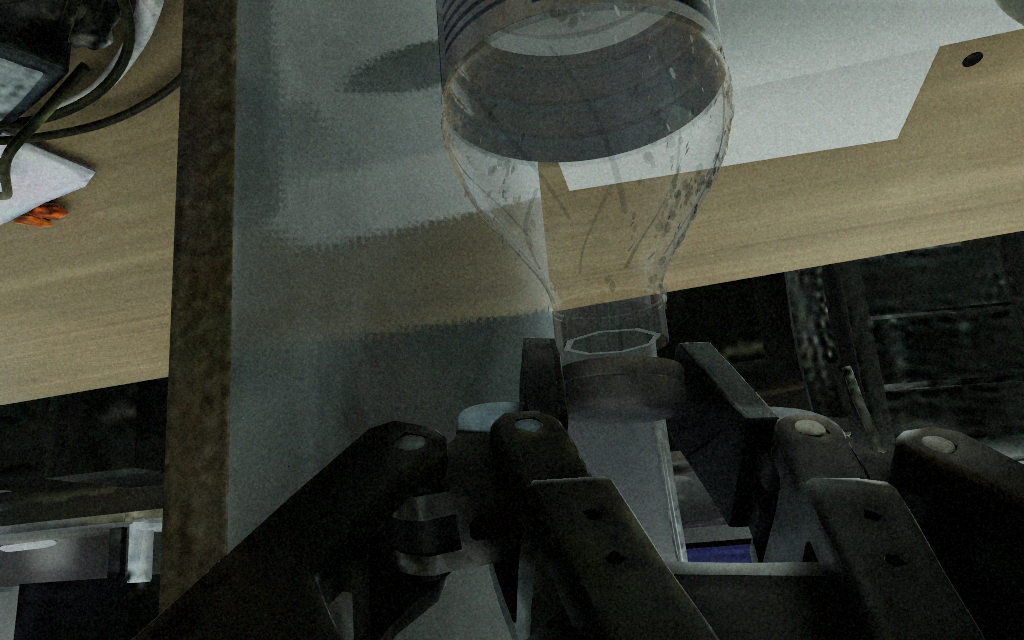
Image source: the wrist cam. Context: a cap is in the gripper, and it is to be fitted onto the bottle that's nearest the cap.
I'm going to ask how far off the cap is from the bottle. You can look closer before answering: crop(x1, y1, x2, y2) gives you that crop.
crop(520, 270, 730, 480)
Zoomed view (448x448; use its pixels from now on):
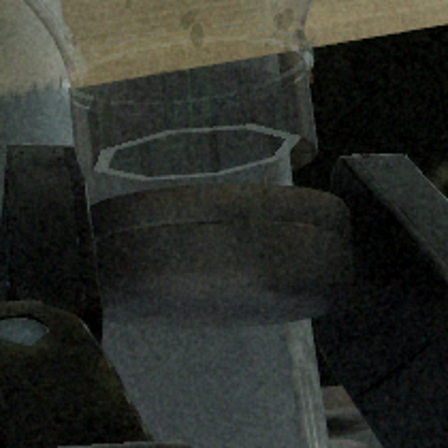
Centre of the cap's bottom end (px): (211, 213)
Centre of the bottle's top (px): (195, 154)
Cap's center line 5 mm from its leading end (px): (213, 264)
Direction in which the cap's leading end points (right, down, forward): [-0.02, -0.96, 0.27]
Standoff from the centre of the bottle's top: 6.7 mm
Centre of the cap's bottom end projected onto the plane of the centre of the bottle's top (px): (203, 147)
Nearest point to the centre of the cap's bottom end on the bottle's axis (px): (203, 219)

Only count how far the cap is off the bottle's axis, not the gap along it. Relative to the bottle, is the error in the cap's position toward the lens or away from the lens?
Toward the lens

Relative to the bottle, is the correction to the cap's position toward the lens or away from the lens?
Away from the lens
